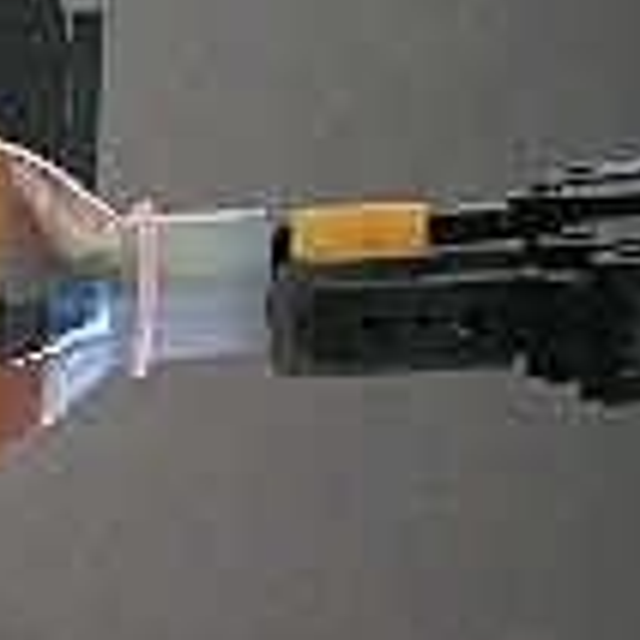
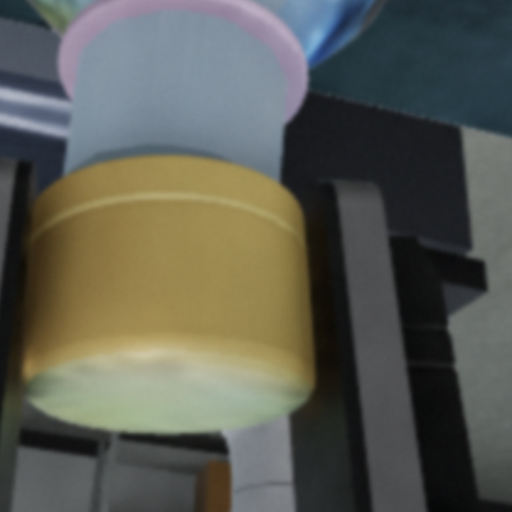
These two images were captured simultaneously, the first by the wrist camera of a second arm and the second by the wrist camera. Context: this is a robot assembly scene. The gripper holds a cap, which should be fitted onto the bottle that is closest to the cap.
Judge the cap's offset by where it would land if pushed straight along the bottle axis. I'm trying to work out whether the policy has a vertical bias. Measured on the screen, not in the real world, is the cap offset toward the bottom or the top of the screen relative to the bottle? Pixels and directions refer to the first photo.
Bottom
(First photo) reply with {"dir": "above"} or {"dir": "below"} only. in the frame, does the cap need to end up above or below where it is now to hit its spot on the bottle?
{"dir": "above"}
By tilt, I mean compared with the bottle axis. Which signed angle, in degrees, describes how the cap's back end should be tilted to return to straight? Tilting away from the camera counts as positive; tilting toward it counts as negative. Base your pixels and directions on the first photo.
+6°
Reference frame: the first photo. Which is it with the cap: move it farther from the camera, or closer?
Move it closer to the camera, 1 mm.
